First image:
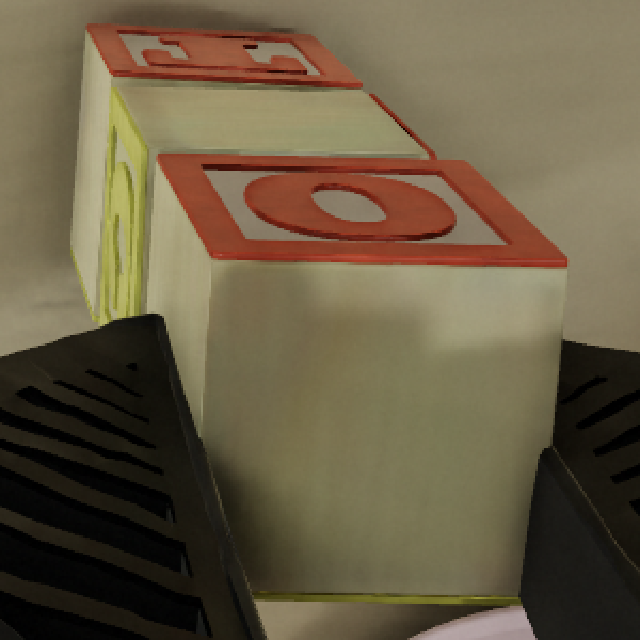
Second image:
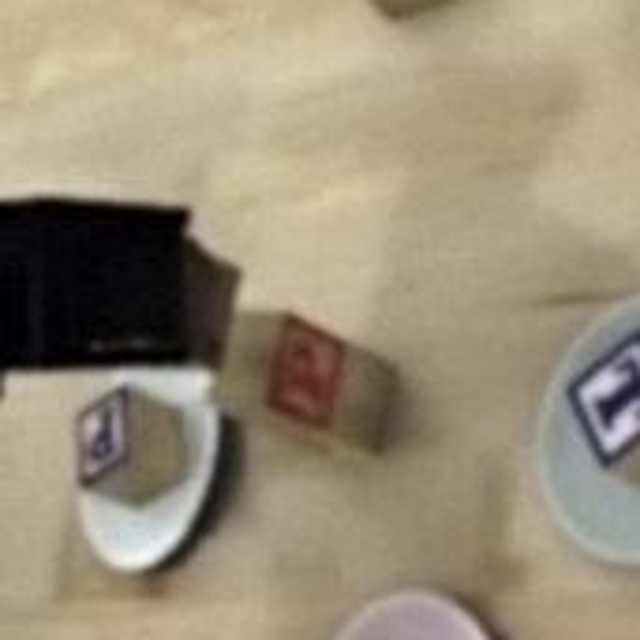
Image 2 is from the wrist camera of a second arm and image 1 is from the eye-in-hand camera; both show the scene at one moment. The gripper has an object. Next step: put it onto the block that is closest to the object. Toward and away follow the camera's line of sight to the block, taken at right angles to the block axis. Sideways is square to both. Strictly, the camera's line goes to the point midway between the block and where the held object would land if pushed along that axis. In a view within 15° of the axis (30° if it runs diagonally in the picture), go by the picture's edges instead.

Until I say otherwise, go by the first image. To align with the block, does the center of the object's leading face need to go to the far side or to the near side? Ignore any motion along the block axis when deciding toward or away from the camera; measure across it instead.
far side

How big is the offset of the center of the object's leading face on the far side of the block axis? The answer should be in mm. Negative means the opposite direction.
-4.4

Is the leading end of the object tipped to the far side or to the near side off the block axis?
near side
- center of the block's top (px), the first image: [282, 286]
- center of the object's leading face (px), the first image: [299, 310]
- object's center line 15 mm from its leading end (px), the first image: [337, 369]
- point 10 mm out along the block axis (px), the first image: [301, 317]
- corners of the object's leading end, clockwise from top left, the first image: [155, 152], [466, 159], [438, 462], [136, 456]
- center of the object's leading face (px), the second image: [201, 322]
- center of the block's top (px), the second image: [244, 356]
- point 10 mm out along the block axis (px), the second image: [223, 345]
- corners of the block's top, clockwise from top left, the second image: [225, 309], [287, 309], [266, 404], [203, 402]
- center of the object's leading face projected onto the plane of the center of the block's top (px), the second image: [243, 343]
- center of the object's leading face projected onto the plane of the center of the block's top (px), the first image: [263, 251]

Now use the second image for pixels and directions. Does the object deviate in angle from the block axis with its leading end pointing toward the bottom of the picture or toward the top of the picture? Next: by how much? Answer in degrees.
1° up
